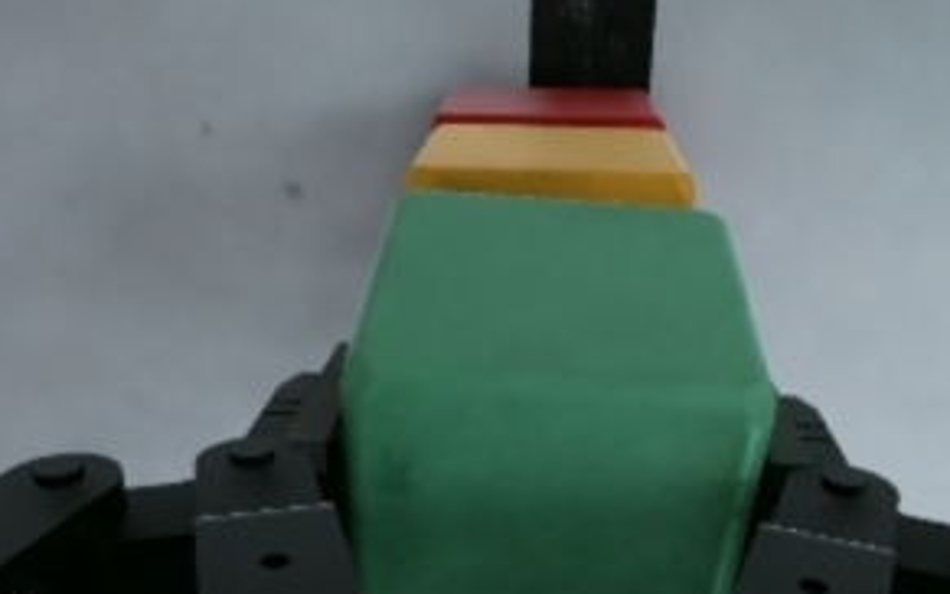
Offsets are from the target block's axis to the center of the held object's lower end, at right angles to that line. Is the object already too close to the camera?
Yes

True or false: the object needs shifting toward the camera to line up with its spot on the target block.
False

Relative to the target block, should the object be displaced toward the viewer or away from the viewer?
Away from the viewer

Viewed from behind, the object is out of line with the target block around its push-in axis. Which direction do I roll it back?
Counterclockwise

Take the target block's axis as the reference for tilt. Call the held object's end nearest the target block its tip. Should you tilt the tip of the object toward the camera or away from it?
away

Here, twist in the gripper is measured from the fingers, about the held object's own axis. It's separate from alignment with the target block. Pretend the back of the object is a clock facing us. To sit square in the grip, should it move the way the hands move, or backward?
It should move backward, 1.7°.
